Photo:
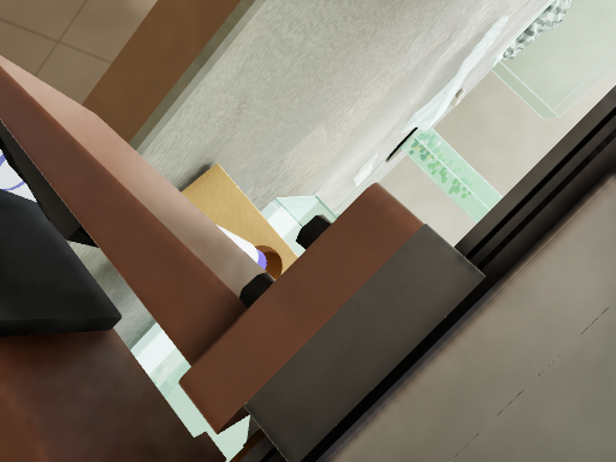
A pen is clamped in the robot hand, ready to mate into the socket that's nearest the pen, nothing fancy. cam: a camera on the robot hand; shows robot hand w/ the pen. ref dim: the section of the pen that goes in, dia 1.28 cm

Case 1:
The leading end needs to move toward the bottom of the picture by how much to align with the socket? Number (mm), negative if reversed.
0.4
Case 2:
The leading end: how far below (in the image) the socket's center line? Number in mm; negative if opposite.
-0.4
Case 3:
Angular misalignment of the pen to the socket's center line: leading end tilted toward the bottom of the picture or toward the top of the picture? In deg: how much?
Hard to tell from this view: probably between 38 degrees up and 44 degrees down. I'd look again from closer, or from another side.
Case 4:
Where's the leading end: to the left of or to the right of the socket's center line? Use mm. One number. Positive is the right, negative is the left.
-2.1
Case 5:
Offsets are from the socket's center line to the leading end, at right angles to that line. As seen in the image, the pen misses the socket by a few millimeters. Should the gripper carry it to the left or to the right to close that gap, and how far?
To the right, 2.1 mm
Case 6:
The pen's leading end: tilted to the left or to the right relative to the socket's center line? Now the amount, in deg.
Unclear from this view: probably between 16 degrees left and 66 degrees right. A closer look or another angle would help.
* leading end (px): (253,264)
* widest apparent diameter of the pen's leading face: 31 px
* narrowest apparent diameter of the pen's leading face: 26 px
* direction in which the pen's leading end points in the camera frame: [0.36, 0.29, 0.88]
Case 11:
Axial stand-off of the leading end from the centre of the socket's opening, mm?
Can't tell exactly from nearly end-on: probably 0 to 15 mm. A look from the side would settle it.
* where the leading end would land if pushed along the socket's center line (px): (256,265)
